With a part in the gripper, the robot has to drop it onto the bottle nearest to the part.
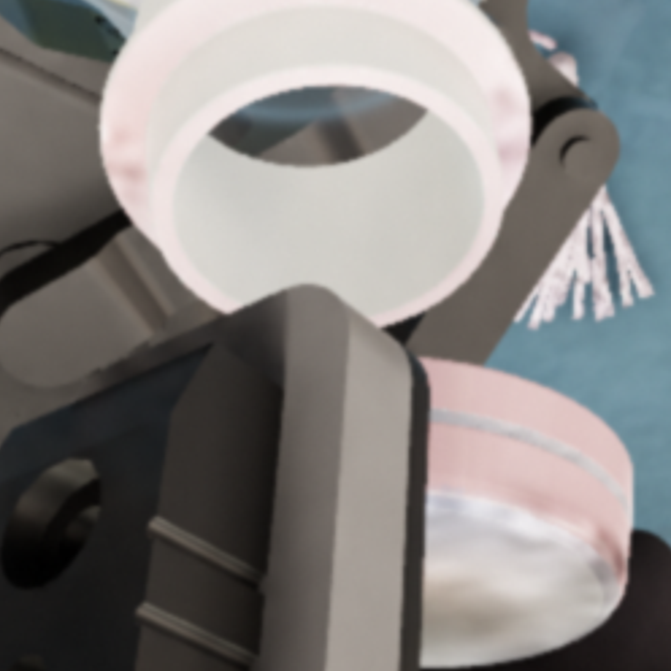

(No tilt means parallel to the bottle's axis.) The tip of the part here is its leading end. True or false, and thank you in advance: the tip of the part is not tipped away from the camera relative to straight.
True

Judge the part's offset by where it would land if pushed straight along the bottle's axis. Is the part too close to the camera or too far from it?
Too far

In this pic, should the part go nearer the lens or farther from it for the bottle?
Nearer

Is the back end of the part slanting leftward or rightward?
It slants leftward.

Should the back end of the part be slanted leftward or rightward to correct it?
It should be slanted rightward.

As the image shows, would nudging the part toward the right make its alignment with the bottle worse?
Yes

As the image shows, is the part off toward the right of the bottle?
Yes
